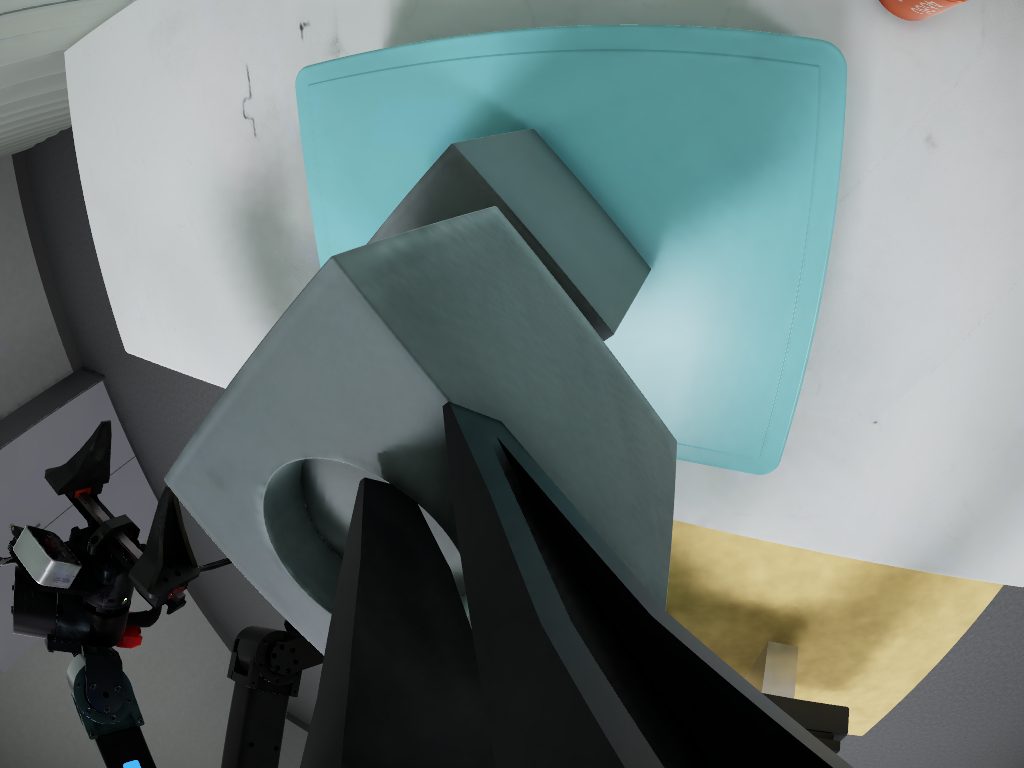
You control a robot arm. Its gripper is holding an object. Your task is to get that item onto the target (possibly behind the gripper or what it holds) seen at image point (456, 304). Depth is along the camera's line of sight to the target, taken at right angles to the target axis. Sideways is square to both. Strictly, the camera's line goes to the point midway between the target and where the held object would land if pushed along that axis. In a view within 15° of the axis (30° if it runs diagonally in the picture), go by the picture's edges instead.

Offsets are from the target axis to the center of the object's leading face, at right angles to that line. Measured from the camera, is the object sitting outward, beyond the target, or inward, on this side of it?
Inward
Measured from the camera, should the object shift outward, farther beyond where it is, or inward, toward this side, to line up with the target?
Outward
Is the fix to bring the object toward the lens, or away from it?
Away from the lens, 10.3 mm.
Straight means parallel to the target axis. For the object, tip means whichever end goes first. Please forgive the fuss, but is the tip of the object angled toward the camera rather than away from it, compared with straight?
No
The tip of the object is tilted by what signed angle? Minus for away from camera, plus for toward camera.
-9°
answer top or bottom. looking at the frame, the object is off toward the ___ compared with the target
bottom
